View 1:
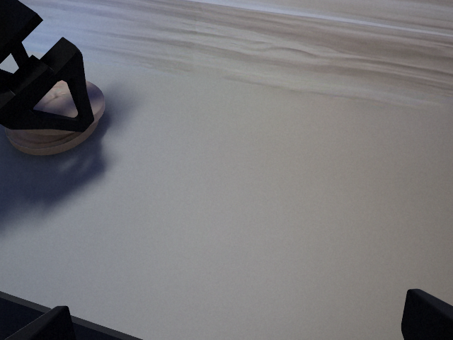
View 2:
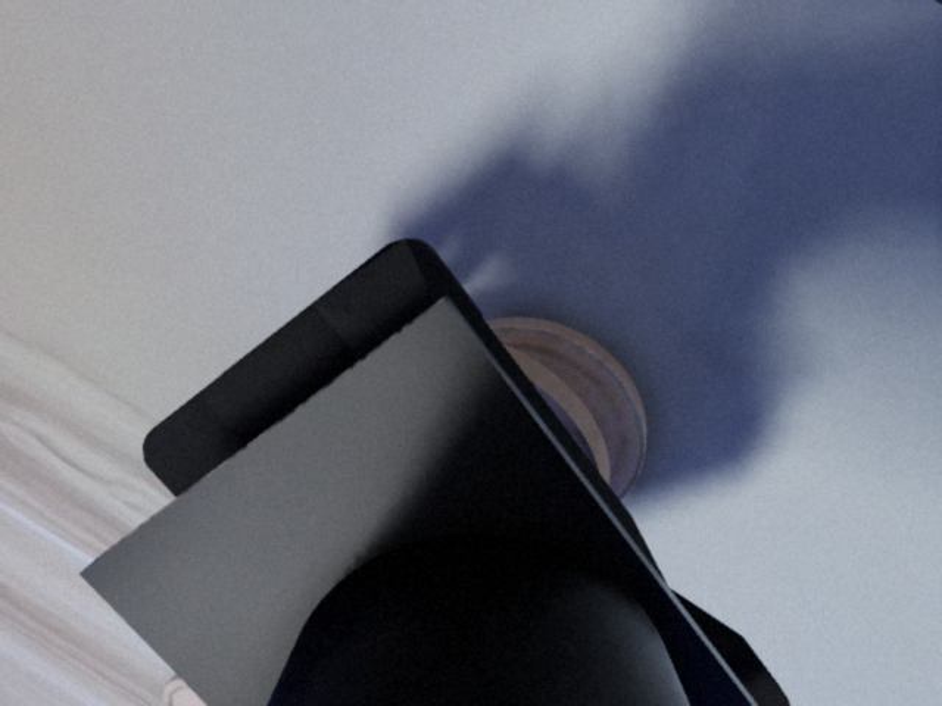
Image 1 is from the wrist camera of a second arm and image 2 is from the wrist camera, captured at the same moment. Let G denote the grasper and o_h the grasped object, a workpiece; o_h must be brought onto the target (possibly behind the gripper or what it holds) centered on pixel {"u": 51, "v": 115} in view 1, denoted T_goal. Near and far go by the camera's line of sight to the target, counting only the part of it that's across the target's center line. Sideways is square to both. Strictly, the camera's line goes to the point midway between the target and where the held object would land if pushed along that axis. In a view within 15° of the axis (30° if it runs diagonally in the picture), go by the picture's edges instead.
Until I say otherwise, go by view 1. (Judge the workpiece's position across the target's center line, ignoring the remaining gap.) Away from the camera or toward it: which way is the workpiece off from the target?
toward

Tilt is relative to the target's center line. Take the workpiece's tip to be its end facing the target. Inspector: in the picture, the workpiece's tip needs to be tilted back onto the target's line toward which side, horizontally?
Right

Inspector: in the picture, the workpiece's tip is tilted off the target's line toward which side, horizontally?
Left

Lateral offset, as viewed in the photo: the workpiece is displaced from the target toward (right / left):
Right

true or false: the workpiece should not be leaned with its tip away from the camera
false

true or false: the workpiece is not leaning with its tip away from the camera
true
